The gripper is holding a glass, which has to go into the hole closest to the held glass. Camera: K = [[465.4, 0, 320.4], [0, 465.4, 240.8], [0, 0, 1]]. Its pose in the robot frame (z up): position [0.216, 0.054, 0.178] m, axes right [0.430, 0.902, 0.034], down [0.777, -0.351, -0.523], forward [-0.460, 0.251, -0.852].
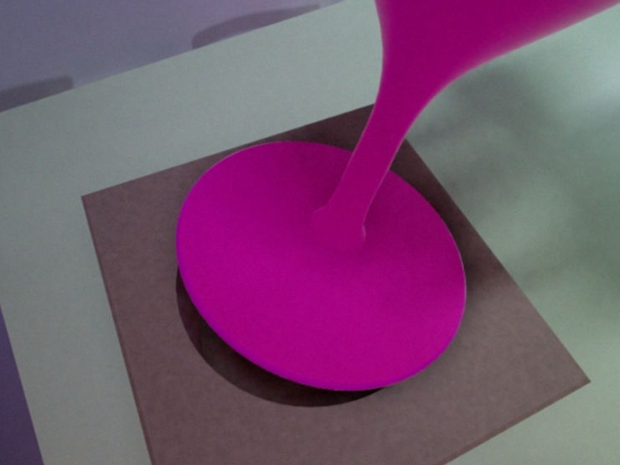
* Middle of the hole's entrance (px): (311, 269)
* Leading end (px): (329, 246)
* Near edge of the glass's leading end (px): (327, 390)
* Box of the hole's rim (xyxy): [176, 167, 444, 405]
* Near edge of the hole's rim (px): (301, 406)
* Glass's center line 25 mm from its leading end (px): (362, 178)
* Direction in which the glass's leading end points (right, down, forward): [-0.27, 0.59, 0.76]
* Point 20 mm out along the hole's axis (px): (313, 231)
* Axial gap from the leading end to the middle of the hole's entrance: 16 mm
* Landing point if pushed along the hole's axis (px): (326, 274)
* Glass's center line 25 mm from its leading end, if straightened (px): (334, 185)

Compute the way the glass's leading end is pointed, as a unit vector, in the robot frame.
[0.00, -0.27, -0.96]

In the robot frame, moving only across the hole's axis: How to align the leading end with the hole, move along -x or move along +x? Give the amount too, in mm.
3 mm -x

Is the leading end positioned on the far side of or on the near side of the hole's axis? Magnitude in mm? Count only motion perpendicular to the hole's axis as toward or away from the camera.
1 mm to the near side

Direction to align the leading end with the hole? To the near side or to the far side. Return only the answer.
Far side

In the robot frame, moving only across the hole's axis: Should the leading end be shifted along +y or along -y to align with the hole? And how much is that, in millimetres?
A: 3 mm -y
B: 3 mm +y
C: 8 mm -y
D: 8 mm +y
A

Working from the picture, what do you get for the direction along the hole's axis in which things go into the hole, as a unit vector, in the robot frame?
[0.00, 0.00, -1.00]

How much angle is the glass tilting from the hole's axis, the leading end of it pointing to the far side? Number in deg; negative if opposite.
-7

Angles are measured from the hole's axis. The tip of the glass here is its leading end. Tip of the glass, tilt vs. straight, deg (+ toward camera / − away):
7°
